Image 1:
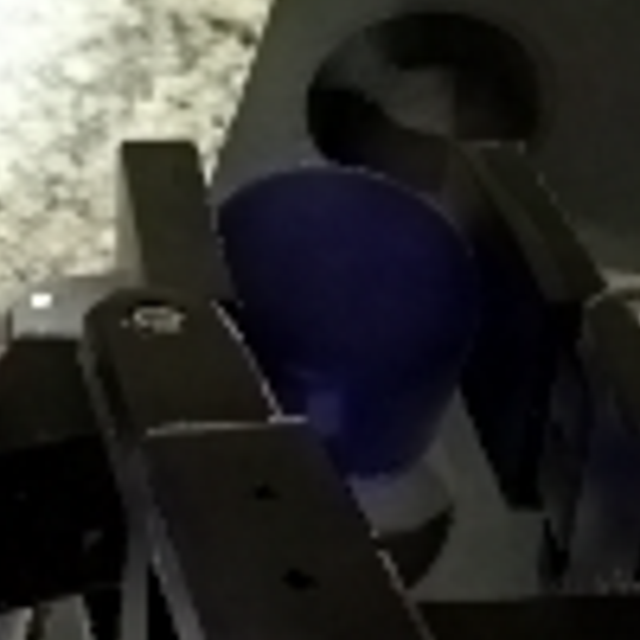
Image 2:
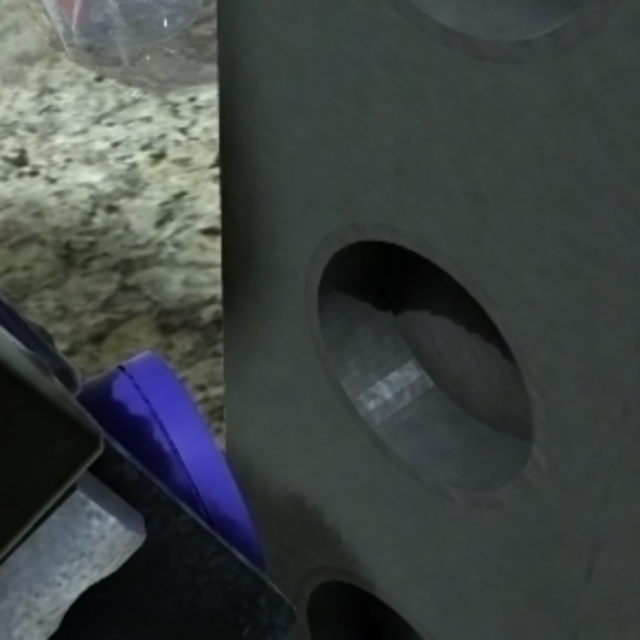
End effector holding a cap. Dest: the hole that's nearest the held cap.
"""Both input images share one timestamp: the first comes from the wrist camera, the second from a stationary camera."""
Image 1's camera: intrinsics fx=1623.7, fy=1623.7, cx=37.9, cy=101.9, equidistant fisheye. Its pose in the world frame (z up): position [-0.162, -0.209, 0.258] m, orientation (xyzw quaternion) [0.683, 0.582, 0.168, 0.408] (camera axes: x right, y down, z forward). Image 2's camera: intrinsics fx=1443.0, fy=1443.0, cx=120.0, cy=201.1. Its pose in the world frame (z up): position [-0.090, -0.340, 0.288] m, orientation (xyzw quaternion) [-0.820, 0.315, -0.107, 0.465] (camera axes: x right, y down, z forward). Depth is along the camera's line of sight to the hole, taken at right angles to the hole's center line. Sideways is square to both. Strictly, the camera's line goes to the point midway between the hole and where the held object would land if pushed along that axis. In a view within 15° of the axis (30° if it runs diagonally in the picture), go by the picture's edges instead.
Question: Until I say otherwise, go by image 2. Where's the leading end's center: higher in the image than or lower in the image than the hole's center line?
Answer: Higher
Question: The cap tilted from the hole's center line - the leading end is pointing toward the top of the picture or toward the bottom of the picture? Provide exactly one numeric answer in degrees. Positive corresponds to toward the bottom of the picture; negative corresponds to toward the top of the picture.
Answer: 7
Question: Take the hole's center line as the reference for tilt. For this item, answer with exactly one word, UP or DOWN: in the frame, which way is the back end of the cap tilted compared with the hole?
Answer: UP
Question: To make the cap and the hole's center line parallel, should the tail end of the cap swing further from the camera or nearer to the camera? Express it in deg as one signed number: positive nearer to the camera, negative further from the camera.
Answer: 17
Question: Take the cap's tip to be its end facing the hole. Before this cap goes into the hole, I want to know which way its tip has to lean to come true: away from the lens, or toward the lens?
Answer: Away from the lens
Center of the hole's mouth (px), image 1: (312, 501)
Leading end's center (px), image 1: (308, 385)
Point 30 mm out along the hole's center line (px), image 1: (275, 372)
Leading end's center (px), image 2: (205, 465)
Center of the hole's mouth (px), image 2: (418, 367)
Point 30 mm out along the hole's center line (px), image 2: (237, 492)
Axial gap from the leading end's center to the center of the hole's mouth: 31.1 mm
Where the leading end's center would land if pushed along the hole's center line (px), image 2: (393, 340)
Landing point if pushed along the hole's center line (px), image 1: (342, 518)
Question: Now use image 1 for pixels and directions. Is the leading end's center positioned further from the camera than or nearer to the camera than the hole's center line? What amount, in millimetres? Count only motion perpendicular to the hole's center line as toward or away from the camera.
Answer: 3.5 mm nearer
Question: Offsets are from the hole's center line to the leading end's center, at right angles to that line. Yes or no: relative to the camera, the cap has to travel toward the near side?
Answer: No
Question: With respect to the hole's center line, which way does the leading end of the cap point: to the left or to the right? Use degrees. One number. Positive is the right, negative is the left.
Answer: -18
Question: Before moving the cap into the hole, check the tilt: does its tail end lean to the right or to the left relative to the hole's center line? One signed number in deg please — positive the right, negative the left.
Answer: 18
